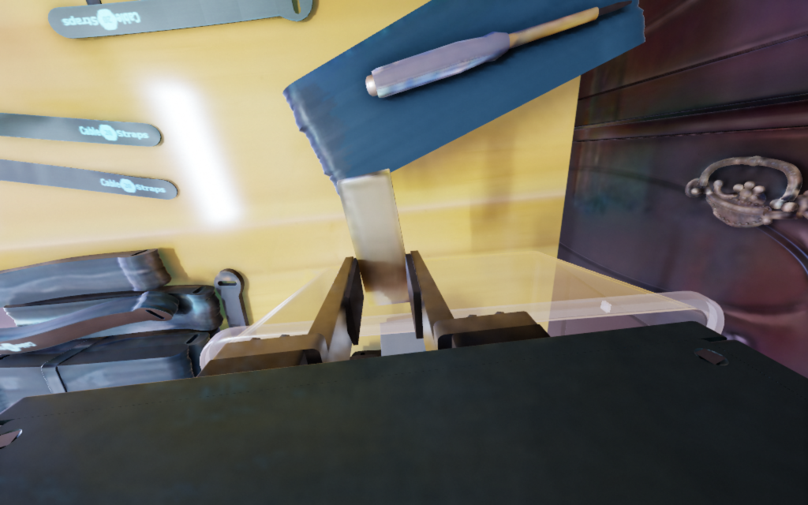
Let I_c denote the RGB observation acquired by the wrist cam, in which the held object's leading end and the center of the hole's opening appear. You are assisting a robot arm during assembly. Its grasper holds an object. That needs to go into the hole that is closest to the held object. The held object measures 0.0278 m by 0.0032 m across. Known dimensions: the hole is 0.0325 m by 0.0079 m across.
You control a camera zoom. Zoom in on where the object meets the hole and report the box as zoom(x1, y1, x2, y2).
zoom(270, 130, 540, 400)
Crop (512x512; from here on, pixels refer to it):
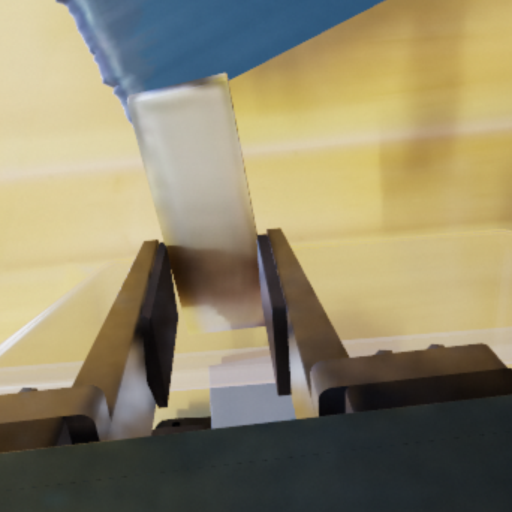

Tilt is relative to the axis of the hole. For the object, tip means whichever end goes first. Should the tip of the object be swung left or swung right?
It should be swung right.

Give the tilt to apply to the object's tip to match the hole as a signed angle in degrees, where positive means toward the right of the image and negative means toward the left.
+5°

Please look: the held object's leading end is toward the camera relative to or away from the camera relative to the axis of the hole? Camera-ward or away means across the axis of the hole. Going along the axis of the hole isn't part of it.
Toward

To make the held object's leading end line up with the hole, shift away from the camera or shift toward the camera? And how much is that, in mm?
Away, 3.4 mm

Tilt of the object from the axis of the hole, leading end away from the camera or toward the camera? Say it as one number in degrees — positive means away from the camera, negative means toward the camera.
-4

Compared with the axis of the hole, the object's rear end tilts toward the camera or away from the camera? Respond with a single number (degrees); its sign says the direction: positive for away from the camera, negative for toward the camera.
4
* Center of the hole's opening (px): [262, 431]
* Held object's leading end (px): [231, 328]
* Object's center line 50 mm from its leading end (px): [204, 209]
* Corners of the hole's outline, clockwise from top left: [227, 429], [295, 417], [298, 434], [228, 446]
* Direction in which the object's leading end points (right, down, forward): [0.11, 0.74, 0.66]
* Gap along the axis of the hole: 92.8 mm
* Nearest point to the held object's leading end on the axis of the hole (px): [219, 323]
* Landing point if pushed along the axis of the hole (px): [271, 435]
